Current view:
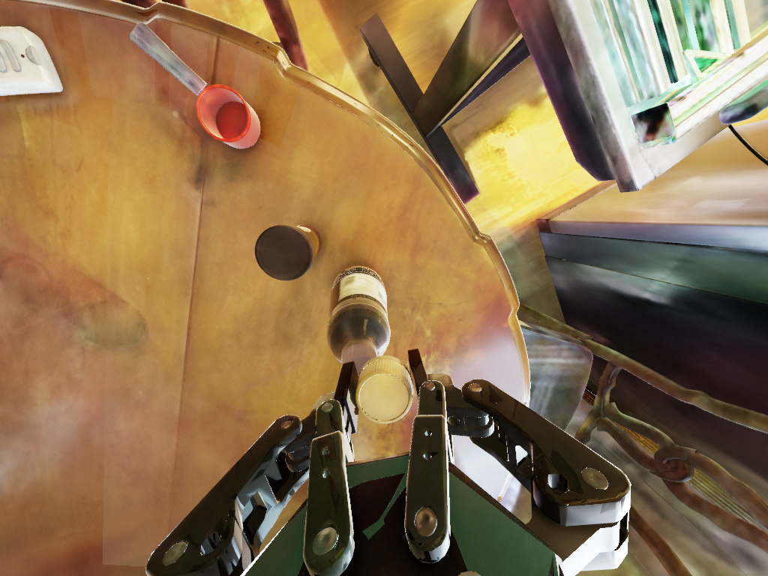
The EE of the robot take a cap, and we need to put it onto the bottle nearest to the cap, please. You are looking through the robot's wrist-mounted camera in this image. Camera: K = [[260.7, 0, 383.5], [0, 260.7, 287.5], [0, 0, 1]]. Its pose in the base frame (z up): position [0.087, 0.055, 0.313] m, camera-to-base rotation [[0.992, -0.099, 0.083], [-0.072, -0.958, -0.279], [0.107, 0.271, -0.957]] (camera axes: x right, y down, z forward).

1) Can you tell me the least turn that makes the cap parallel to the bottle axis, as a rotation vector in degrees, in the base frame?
[8, 6, 0]
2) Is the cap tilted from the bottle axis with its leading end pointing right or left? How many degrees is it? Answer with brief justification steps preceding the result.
Leading end at (384, 380)
20 mm back along its center line: (384, 398)
If it were straight, that would be at (388, 402)
The difference has a component of 3.6 px left
At about 1.82 px/mm, that's 3.6 / 1.82 = 2.0 mm
Its back end leans asin(2.0 / 20) = 6° that way, so its leading end points right
Answer: 6 degrees right
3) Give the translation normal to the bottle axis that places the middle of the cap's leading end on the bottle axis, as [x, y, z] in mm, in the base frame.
[-14.0, 0.8, 0.0]
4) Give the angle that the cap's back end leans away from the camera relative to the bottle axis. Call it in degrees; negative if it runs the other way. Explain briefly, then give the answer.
If it were straight, the cap would be seen about 36° from end-on
It's seen about 28° from end-on
Its back end leans 36 - 28 = 8° towards the camera, so its leading end points away from the camera
Answer: -8
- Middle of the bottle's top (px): (361, 373)
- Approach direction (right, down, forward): [-0.11, -0.27, 0.96]
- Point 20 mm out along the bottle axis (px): (362, 393)
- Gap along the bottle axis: 10.1 mm
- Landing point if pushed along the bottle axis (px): (383, 371)
